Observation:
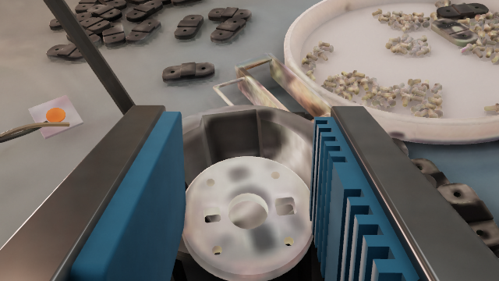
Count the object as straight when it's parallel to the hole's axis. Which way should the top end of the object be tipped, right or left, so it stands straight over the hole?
It should be tipped left.
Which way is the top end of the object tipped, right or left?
It's tipped right.
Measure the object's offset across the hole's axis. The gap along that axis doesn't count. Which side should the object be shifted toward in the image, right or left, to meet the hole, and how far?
Left, 1.7 mm
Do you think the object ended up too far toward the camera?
Yes
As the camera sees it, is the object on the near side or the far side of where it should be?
the near side
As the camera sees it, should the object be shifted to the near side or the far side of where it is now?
the far side
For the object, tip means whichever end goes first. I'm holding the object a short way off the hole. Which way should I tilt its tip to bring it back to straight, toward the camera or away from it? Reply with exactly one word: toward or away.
toward
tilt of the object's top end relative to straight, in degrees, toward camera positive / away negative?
+13°
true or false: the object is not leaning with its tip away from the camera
false
